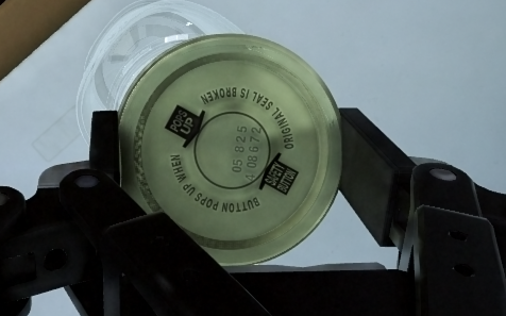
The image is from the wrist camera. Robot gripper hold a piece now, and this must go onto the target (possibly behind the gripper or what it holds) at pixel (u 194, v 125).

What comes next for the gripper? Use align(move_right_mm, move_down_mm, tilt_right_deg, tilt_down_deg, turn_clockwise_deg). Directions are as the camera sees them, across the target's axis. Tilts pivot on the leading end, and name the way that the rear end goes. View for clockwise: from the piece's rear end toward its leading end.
align(-3.0, 1.8, 0, 5, 0)
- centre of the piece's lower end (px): (223, 144)
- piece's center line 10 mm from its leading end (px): (231, 150)
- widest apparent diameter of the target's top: 163 px
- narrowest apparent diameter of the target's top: 158 px
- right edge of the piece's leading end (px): (331, 143)
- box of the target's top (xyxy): [112, 43, 275, 204]
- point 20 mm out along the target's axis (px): (204, 138)
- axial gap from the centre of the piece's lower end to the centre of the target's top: 34.8 mm
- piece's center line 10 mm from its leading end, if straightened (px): (230, 154)
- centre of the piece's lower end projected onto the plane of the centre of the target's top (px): (203, 120)
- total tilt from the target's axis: 5 deg
